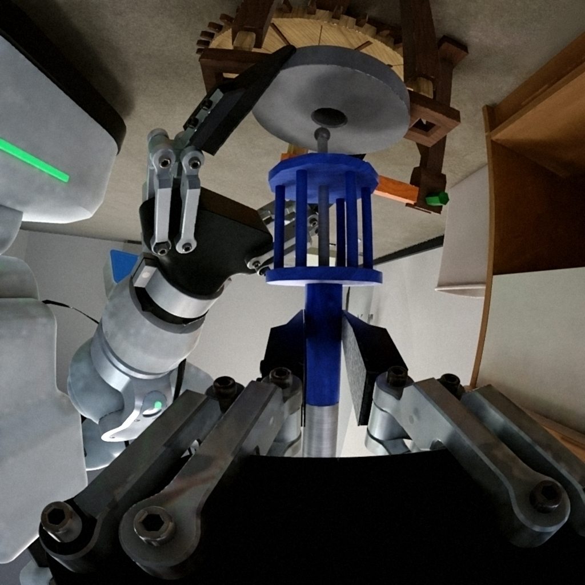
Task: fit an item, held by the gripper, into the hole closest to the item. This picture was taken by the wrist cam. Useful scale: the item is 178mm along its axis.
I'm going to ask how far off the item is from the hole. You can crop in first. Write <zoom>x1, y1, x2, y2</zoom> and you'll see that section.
<zoom>270, 80, 380, 190</zoom>
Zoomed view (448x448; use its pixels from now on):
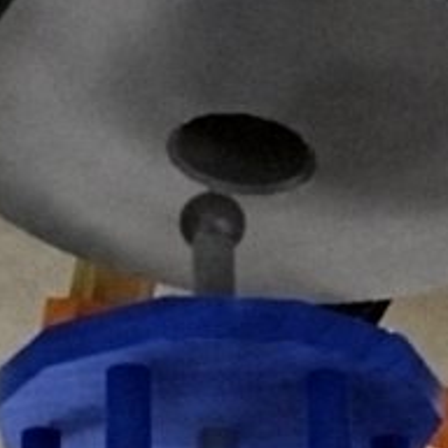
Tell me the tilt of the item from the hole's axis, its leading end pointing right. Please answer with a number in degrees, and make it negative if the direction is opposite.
-8
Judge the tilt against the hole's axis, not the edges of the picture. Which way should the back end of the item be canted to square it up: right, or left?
It should be canted left.
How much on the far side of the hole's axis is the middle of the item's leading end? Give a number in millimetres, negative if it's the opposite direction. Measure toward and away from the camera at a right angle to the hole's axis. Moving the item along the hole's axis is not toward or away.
-2
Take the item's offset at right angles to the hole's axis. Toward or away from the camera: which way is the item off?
Toward the camera
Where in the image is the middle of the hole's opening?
x=241, y=155
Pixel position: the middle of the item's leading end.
x=211, y=196
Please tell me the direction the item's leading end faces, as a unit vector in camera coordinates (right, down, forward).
[0.01, -1.00, 0.02]
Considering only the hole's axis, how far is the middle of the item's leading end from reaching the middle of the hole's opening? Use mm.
8 mm
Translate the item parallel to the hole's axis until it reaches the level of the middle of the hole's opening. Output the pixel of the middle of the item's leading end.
x=219, y=144
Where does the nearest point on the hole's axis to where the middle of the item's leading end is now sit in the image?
x=233, y=207
